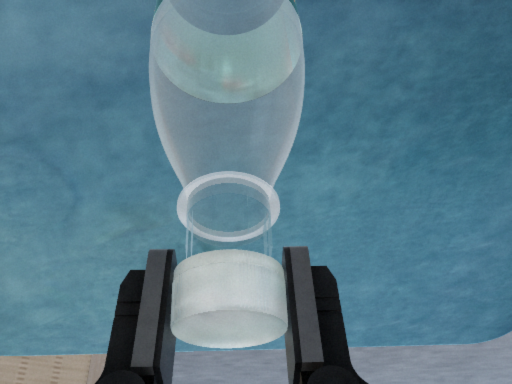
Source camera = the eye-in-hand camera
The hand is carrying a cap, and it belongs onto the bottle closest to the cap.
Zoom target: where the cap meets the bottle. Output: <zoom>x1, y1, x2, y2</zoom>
<zoom>170, 140, 360, 330</zoom>
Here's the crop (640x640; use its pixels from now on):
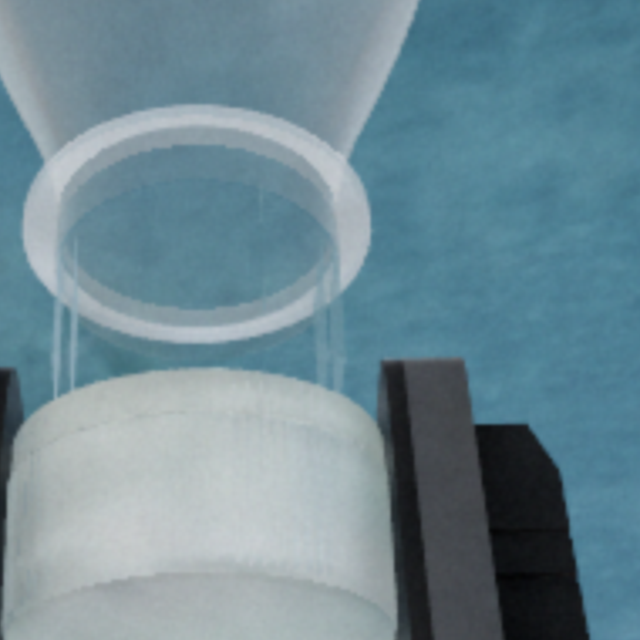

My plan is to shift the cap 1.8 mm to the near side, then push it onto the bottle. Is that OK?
No. Tilt the cap's back end 10° to the near side, pivoting on its leading end. Then make that move, and push it straight on.
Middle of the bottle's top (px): (198, 392)
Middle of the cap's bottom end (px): (198, 449)
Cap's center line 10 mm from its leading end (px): (200, 564)
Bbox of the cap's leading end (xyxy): [12, 366, 382, 519]
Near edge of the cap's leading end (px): (198, 366)
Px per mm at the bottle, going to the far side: 7.1
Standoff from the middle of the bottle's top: 4.5 mm
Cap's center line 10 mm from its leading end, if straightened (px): (199, 554)
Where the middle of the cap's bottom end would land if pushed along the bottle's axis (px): (198, 405)
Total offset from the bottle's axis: 1.8 mm
